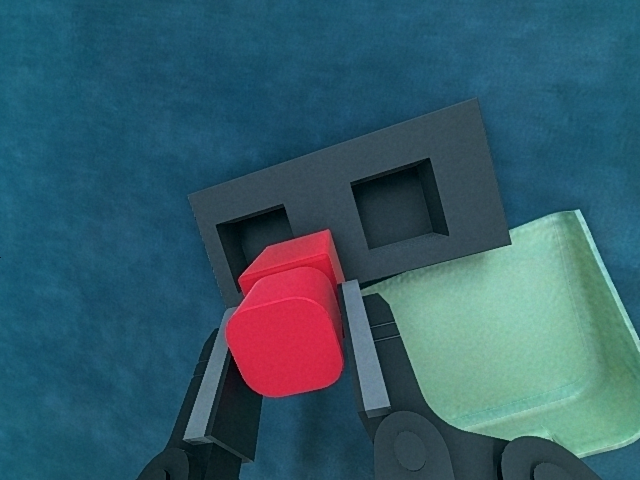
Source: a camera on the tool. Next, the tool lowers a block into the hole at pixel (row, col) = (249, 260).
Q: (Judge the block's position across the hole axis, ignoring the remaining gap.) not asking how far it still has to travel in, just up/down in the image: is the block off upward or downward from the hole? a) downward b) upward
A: a

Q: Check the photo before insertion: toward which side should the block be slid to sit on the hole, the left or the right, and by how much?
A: The left, 24.7 mm

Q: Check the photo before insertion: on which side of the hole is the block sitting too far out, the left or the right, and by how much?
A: The right, 24.7 mm

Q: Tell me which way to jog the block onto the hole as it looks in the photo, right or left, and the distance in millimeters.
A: Left, 24.7 millimeters

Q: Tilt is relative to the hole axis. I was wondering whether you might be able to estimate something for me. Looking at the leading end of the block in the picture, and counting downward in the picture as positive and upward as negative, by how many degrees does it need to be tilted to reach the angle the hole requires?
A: +8°

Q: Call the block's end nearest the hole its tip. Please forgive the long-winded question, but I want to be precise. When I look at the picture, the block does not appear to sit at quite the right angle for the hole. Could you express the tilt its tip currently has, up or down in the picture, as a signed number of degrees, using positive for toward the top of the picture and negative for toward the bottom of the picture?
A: +8°

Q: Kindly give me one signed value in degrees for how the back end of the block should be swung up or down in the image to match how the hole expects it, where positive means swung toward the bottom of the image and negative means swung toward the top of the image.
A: -8°

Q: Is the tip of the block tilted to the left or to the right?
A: The tip is tilted to the left.
